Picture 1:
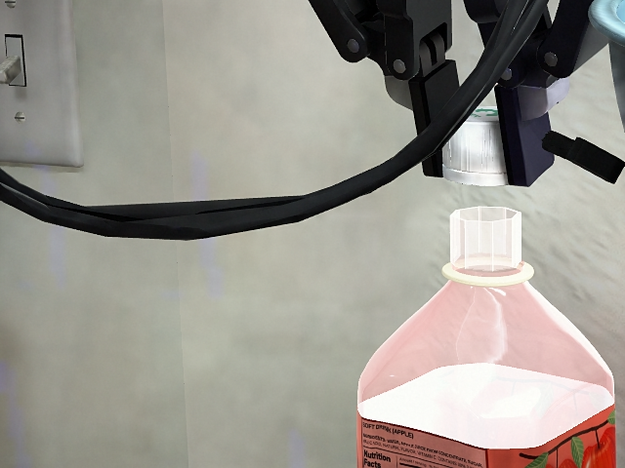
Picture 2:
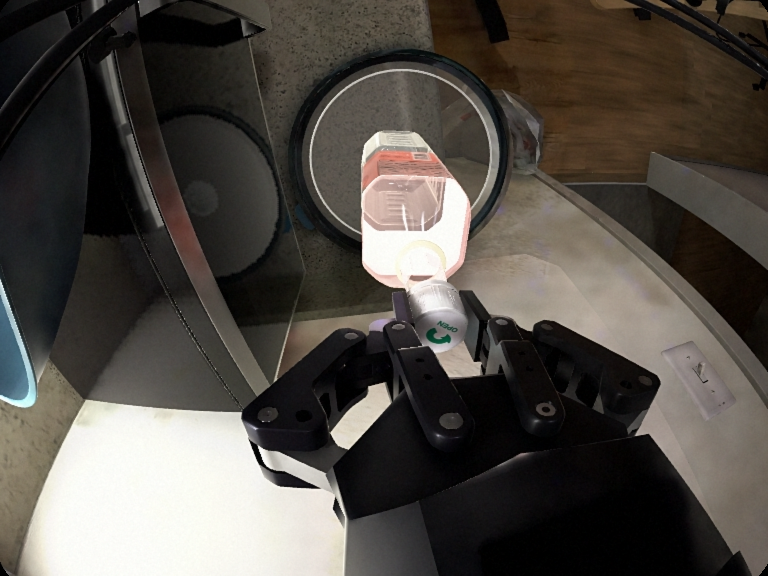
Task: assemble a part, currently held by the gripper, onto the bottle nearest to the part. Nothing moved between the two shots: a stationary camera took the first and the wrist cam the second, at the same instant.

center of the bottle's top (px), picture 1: [485, 213]
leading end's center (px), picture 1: [487, 177]
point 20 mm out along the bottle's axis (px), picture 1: [484, 158]
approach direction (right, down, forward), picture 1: [0.03, 0.97, 0.24]
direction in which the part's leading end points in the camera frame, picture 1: [0.04, 0.97, 0.24]
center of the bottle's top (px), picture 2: [426, 284]
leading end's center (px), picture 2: [430, 303]
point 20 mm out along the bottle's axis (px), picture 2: [431, 306]
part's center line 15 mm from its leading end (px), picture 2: [435, 321]
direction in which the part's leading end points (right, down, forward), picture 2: [-0.04, -0.57, 0.82]
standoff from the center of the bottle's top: 12.3 mm
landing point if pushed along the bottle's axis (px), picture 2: [427, 289]
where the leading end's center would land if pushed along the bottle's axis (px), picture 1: [488, 211]
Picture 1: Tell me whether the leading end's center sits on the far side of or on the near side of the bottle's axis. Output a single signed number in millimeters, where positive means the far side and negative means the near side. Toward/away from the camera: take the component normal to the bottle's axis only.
3.9
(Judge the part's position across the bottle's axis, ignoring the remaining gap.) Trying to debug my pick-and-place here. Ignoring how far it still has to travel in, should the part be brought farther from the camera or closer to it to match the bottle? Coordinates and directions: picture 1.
Closer
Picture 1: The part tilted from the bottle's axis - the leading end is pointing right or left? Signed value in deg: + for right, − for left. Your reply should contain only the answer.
1
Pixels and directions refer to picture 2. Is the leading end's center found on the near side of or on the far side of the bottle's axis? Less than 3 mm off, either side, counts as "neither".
far side
